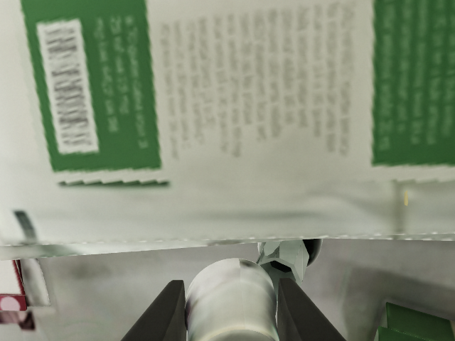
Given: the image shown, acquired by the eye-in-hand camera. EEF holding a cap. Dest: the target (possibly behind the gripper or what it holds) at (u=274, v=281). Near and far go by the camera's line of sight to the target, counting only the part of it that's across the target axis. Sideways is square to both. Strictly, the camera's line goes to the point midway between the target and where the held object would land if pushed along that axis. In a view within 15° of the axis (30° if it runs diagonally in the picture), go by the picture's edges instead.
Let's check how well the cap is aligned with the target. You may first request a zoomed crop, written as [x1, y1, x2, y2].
[130, 111, 360, 341]
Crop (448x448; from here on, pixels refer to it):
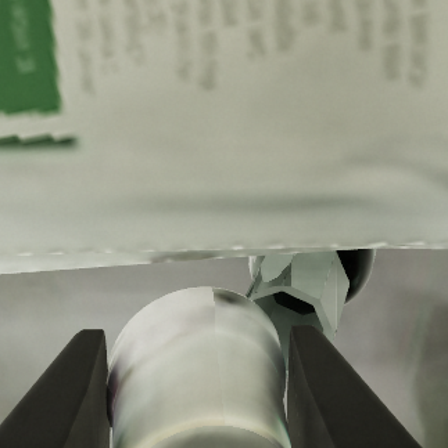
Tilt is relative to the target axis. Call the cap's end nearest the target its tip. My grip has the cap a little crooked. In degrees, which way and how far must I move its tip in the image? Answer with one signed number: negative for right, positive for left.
-16°
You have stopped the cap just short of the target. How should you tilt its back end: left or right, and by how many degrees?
Left, 16°
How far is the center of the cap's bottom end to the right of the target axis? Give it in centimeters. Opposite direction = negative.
-0.9
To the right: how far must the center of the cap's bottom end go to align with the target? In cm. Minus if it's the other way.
0.9
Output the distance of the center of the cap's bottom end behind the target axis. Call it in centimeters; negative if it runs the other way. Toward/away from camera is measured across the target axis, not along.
-1.2
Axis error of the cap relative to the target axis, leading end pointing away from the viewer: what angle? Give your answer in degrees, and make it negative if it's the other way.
7
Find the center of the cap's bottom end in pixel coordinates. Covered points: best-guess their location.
(193, 362)
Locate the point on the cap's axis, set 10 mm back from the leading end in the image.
(196, 402)
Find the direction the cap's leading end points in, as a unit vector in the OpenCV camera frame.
[-0.03, -0.22, 0.97]
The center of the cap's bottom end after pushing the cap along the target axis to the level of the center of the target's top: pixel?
(259, 249)
